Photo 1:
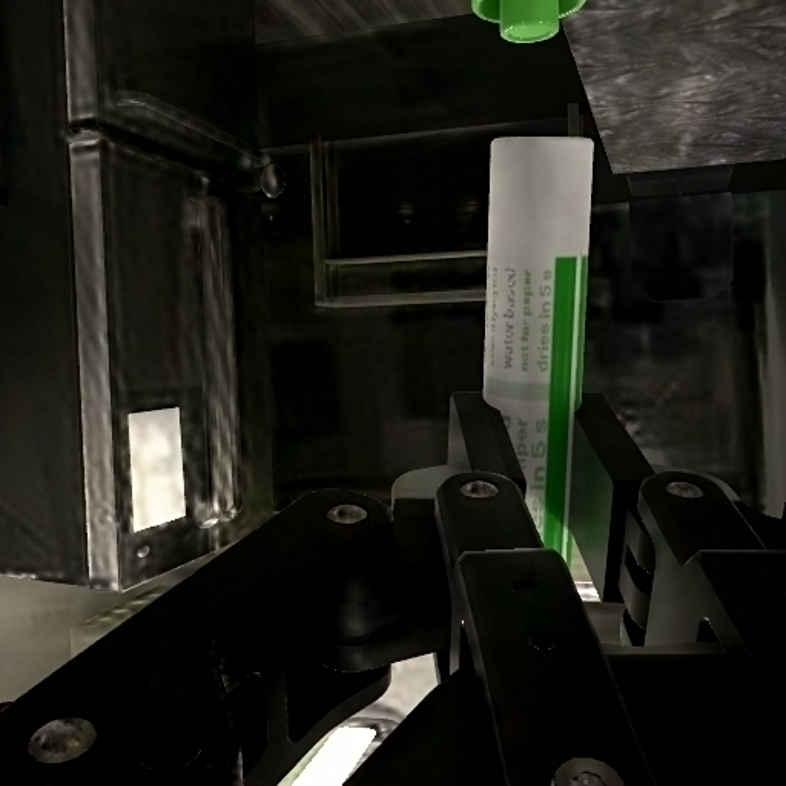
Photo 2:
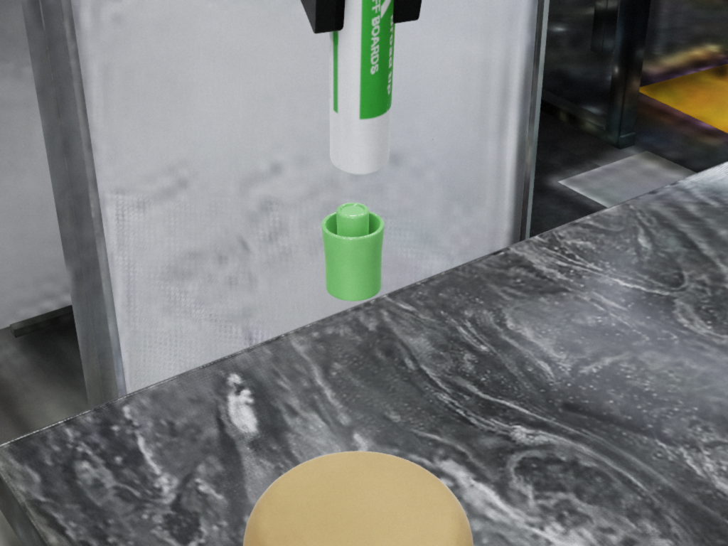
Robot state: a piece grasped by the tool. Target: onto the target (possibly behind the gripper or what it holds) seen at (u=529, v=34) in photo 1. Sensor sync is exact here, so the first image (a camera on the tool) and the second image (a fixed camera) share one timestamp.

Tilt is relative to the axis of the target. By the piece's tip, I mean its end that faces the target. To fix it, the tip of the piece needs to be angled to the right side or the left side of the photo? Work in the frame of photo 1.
It needs to be angled to the left side.
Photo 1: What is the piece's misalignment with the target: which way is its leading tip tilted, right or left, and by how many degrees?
Right, 4 degrees
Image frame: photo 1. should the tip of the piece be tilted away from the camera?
yes
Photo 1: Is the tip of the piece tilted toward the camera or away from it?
toward
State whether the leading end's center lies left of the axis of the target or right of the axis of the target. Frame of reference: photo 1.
Right
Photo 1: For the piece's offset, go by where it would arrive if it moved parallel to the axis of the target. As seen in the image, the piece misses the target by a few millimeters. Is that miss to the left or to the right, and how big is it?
To the right, 1.6 mm
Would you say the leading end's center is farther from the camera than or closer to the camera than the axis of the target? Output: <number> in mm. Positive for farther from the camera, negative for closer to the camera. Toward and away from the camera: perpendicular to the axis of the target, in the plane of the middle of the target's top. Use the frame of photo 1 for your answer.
+1.7
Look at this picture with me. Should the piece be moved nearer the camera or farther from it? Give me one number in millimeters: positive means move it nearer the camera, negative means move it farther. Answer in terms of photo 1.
+1.7 mm
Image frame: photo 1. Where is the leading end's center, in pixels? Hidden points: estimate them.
(542, 138)
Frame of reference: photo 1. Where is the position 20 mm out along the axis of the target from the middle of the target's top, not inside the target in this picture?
(533, 156)
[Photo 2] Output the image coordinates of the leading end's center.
(359, 158)
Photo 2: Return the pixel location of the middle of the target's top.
(352, 209)
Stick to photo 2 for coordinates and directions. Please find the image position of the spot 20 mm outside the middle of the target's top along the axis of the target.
(351, 147)
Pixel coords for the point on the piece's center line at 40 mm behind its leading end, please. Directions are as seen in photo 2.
(361, 34)
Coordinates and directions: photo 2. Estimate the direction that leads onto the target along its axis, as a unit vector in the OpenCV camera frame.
[0.01, 0.86, 0.51]
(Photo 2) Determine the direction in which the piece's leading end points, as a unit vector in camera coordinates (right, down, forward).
[-0.02, 0.75, 0.67]
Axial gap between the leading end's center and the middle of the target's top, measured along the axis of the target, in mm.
16.8 mm
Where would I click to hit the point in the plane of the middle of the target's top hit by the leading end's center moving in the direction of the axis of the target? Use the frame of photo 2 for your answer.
(359, 210)
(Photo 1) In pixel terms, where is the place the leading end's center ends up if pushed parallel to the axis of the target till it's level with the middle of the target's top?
(539, 36)
